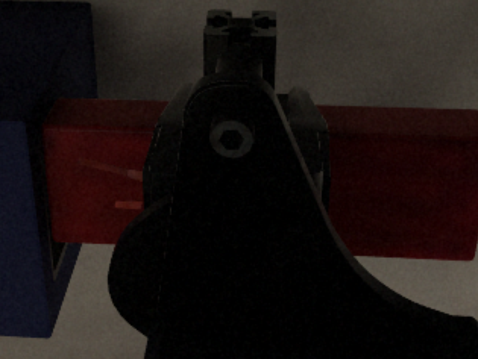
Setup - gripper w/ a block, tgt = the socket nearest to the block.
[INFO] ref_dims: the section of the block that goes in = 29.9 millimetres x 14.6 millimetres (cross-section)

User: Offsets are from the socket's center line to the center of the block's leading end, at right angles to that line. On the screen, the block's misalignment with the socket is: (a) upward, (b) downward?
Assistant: (a) upward

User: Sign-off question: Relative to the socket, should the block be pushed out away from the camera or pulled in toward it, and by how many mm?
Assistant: Out away from the camera, 8 mm

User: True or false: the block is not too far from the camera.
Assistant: True

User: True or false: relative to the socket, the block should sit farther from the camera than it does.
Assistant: True
